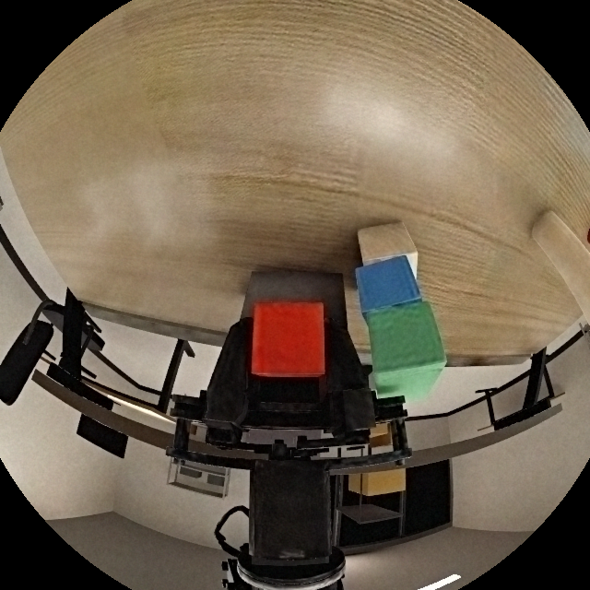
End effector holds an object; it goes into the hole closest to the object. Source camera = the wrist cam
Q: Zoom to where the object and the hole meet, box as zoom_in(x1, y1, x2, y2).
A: zoom_in(210, 280, 360, 430)
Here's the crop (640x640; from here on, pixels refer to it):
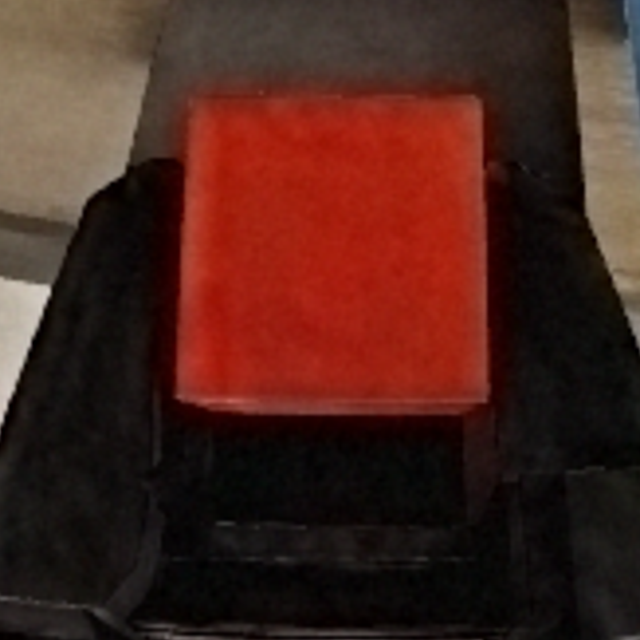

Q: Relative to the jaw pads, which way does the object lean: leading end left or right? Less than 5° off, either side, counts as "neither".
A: neither

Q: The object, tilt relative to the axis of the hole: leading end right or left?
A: right

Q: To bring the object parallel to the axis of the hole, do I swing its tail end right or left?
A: right

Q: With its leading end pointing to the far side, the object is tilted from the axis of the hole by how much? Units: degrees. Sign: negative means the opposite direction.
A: 18

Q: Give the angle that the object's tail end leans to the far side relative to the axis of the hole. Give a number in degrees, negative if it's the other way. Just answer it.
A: -18

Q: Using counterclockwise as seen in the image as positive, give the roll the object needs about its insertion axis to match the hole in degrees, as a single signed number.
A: -3

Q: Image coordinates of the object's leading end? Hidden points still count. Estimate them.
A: [337, 292]

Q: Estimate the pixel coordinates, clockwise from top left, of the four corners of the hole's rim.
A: [171, 203], [420, 214], [410, 457], [127, 436]

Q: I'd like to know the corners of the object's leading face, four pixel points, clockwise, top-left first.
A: [220, 173], [458, 174], [462, 414], [210, 411]

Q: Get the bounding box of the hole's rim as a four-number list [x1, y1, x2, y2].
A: [127, 203, 420, 457]

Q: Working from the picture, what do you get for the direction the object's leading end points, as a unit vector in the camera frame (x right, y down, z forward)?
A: [0.02, 0.38, 0.93]

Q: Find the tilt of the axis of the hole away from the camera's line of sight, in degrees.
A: 26

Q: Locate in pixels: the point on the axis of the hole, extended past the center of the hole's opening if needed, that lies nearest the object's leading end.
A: [274, 297]

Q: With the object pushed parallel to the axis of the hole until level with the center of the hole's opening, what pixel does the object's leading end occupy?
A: [340, 317]
